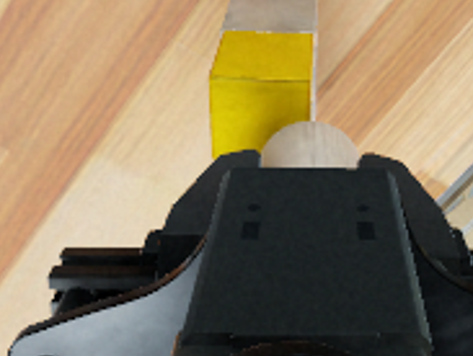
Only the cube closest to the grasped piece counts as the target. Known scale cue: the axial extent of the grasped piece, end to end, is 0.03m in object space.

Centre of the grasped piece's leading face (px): [309, 168]
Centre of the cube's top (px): [259, 122]
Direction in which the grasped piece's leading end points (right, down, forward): [-0.05, -0.25, 0.97]
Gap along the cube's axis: 0.0064 m
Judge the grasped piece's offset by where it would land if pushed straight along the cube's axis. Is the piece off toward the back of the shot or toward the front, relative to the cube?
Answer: Toward the back
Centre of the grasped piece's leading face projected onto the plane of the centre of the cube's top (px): [310, 154]
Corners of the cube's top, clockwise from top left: [207, 77], [311, 80], [308, 164], [210, 161]
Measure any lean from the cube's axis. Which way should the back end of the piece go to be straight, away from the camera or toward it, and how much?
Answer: Away from the camera, 11 degrees.
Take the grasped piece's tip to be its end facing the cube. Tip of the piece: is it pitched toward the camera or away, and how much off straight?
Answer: Away, 11°
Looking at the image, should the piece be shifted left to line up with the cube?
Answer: Yes
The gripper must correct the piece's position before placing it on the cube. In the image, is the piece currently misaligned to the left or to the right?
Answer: To the right
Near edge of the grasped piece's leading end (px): [315, 120]
